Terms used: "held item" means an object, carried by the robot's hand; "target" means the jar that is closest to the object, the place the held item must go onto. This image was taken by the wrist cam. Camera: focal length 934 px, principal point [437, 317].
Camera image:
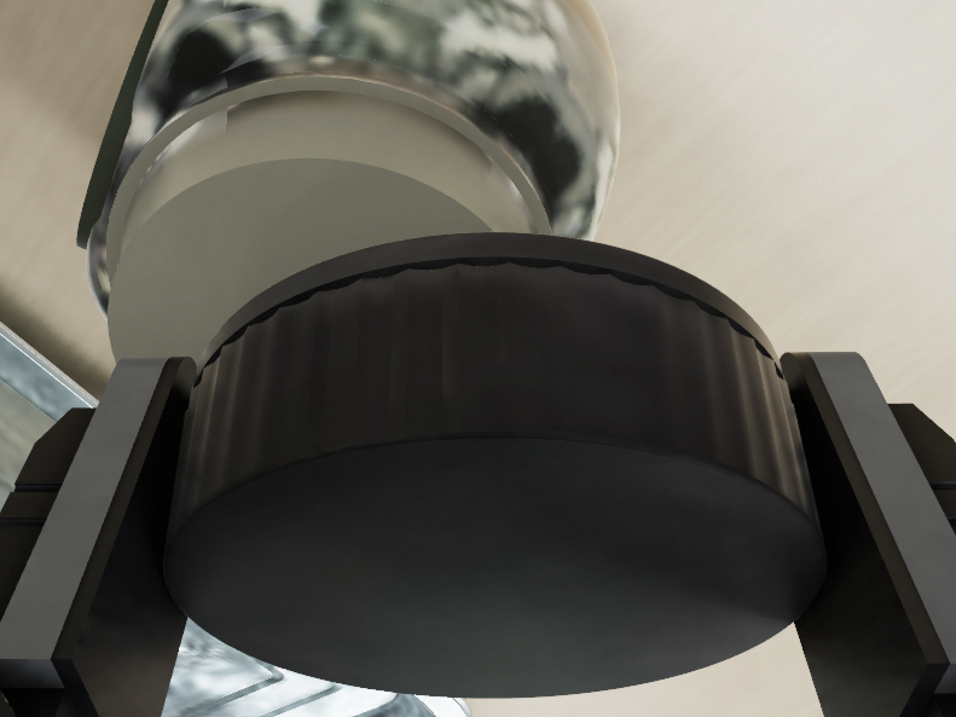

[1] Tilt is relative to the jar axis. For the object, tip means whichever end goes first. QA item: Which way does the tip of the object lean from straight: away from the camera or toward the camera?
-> The tip leans 14° toward the camera.

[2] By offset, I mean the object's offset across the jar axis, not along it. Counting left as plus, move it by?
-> 19.2 mm

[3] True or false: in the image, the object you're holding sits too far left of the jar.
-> False

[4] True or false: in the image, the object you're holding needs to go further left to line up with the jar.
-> True

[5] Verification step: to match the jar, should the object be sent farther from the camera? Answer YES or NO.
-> YES
